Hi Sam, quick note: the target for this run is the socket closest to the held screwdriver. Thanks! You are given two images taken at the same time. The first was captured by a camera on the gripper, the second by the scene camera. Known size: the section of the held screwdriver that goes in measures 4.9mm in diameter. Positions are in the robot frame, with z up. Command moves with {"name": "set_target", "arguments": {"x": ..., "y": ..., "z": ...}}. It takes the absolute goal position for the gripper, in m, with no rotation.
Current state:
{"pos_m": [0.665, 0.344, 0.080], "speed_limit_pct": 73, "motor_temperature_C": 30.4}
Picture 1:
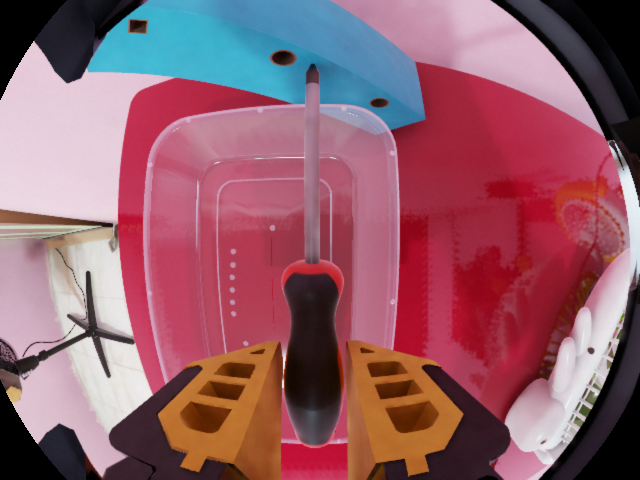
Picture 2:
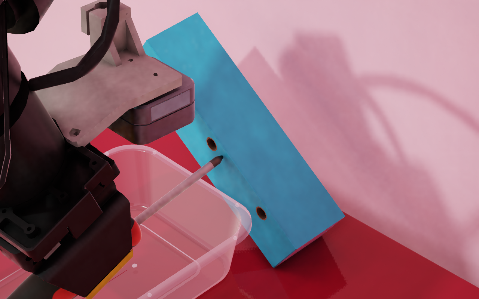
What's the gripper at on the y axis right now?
0.344
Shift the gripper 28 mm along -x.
{"name": "set_target", "arguments": {"x": 0.637, "y": 0.344, "z": 0.080}}
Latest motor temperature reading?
30.4 C
